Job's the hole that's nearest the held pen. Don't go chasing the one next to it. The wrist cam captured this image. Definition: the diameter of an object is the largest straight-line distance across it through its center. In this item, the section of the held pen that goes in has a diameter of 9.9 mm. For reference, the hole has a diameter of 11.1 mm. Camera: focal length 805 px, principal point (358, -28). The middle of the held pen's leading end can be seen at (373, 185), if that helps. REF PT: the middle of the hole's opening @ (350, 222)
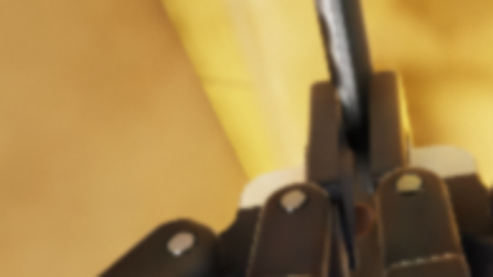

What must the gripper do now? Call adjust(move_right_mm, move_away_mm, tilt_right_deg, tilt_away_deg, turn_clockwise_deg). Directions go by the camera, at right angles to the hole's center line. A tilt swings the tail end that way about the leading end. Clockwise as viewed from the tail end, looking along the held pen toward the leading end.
adjust(-8.3, 4.9, -9, -4, 0)
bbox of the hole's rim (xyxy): [328, 205, 373, 240]
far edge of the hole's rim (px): (345, 208)
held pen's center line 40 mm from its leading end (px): (342, 26)
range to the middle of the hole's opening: 20.1 cm
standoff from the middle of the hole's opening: 11.3 mm
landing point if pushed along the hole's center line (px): (388, 221)
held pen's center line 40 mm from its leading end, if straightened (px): (316, 41)
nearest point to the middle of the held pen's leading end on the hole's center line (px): (335, 187)
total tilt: 10°
